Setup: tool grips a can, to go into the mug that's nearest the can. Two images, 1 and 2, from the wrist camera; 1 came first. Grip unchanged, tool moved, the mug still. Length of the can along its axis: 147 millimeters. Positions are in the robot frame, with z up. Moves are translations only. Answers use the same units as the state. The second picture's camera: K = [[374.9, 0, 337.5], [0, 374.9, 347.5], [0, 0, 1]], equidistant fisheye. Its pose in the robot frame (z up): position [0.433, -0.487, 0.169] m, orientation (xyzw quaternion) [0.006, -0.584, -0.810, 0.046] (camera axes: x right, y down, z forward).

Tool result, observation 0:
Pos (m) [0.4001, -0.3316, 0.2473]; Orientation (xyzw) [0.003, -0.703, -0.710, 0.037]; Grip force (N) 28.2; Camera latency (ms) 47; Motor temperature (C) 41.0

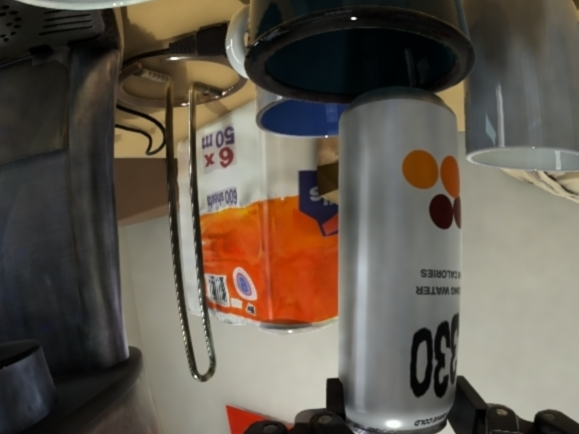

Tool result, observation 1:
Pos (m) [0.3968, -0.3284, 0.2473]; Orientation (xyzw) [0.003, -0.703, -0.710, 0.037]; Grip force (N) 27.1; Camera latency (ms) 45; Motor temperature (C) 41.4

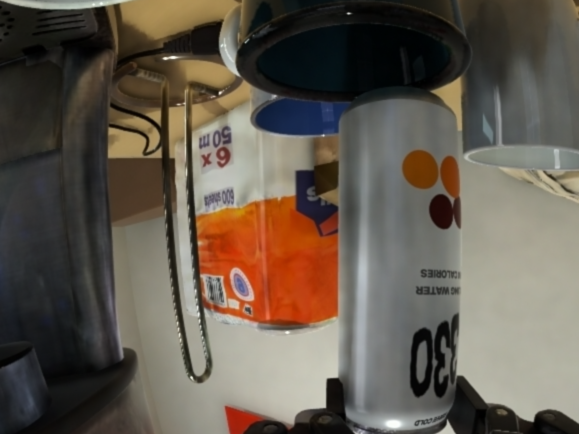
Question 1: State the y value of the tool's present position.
-0.3284
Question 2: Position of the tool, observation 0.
[0.4001, -0.3316, 0.2473]
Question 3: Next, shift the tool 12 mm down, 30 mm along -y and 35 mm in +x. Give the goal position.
[0.4318, -0.3584, 0.2353]
